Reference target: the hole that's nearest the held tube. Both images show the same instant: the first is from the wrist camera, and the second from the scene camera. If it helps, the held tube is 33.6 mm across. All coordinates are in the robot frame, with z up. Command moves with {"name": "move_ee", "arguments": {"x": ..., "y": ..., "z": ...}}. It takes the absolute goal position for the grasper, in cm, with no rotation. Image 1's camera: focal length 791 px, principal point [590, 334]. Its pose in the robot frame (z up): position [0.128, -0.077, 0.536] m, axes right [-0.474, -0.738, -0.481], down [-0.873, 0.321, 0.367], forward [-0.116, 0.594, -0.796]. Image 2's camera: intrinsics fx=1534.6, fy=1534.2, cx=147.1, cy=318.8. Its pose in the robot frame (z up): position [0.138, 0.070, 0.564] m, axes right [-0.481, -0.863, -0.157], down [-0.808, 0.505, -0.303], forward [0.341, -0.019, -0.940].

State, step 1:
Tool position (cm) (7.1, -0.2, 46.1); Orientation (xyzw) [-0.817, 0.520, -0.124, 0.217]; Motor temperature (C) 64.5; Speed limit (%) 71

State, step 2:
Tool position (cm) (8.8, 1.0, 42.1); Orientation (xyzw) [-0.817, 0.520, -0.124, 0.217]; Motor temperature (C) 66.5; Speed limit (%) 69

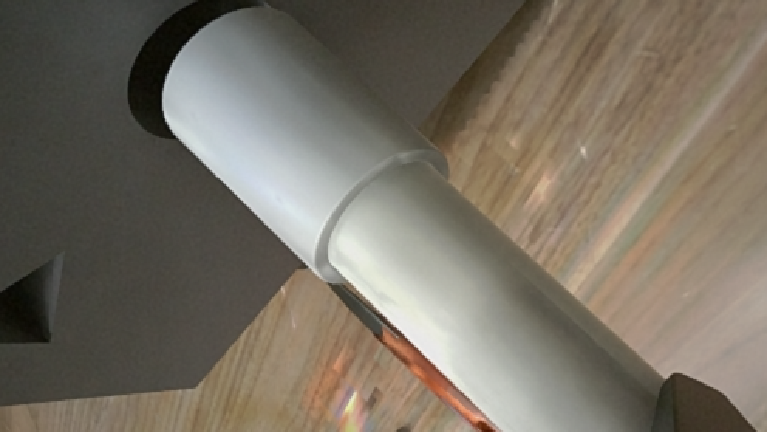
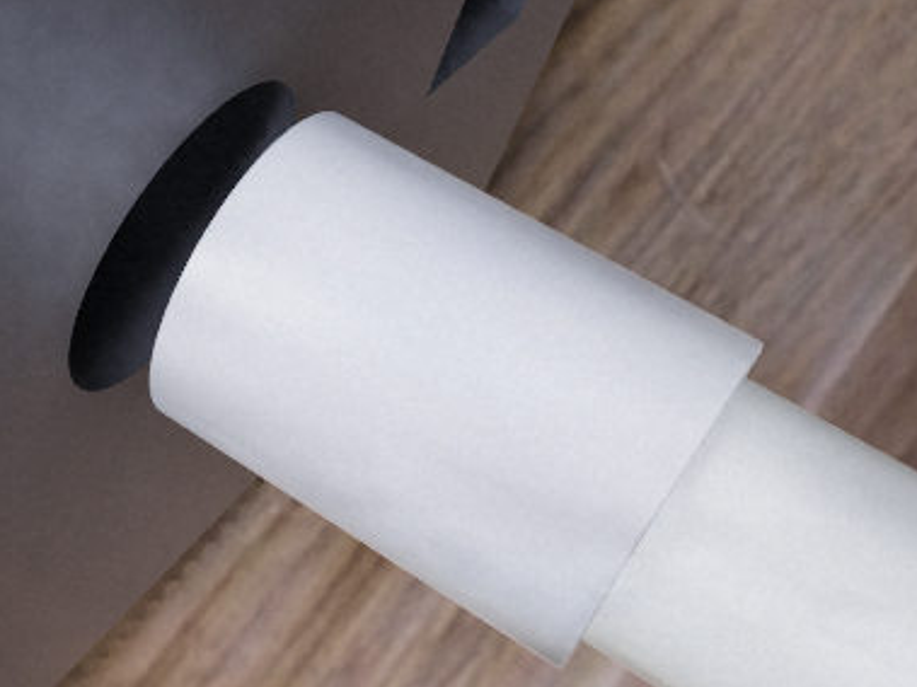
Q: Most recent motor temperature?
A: 66.5 C
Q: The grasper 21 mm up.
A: {"name": "move_ee", "arguments": {"x": 8.8, "y": 1.0, "z": 44.2}}
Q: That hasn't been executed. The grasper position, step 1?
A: (7.1, -0.2, 46.1)
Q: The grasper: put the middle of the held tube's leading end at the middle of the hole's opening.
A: {"name": "move_ee", "arguments": {"x": 9.3, "y": 1.4, "z": 42.3}}
